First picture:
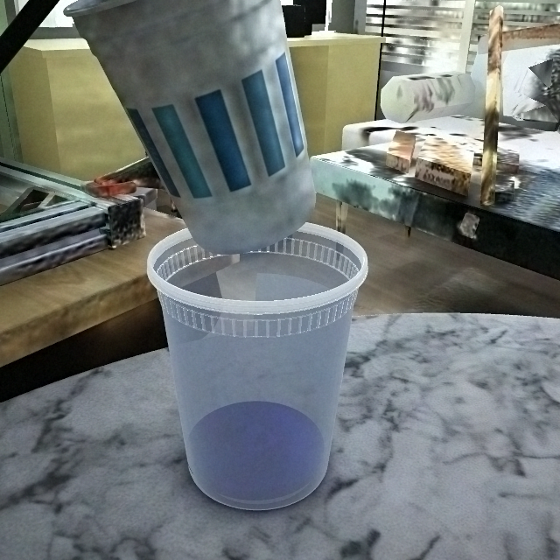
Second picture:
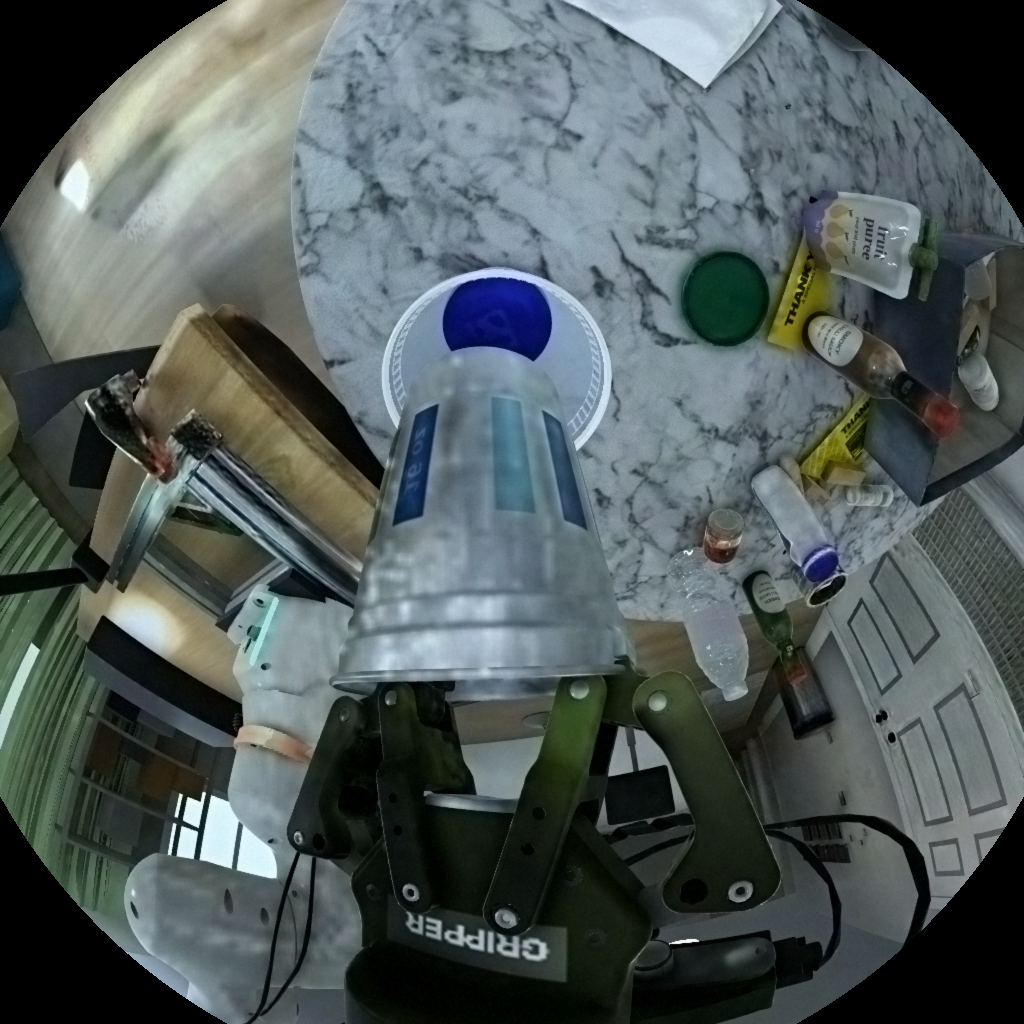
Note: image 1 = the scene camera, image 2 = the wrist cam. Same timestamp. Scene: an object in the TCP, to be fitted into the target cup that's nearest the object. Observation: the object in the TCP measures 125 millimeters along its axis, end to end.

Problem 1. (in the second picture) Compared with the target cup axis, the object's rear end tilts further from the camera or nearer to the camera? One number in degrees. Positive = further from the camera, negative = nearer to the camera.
18
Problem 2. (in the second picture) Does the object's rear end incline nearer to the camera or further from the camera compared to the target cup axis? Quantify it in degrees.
further, 18°
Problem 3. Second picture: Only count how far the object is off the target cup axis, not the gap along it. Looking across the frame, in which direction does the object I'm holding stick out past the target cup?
To the left.
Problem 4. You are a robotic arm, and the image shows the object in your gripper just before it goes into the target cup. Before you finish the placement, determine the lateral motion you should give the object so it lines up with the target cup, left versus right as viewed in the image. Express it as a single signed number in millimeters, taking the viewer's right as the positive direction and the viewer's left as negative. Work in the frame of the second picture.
+6.0 mm
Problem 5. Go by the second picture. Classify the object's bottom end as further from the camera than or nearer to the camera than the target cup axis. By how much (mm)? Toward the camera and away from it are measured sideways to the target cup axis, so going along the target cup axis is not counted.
nearer, 0.2 mm
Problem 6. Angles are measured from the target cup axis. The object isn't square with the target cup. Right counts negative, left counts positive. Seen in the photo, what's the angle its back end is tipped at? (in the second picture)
-3°
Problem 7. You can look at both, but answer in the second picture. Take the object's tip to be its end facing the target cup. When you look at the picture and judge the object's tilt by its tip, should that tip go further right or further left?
The tip should go further right.
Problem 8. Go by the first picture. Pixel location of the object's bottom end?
[255, 221]
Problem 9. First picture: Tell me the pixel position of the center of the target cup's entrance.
[257, 254]
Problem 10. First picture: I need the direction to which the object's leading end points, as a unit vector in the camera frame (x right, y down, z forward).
[0.27, 0.81, 0.51]
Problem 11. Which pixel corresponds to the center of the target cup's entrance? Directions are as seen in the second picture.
[496, 388]
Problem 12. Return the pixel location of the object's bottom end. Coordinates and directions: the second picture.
[483, 401]
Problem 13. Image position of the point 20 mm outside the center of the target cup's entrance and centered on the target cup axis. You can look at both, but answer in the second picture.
[496, 405]
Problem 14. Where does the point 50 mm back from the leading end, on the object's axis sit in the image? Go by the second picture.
[483, 492]
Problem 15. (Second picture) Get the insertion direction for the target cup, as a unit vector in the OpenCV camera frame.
[-0.03, -0.66, 0.75]
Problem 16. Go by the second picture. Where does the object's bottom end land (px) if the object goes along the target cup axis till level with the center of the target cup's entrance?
[484, 387]
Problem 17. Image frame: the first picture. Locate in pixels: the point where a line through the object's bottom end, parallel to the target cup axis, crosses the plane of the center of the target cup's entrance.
[255, 250]
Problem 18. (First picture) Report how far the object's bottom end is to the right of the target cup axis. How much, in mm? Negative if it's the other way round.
-1.2
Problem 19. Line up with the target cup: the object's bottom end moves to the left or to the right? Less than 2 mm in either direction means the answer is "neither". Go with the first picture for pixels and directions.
neither
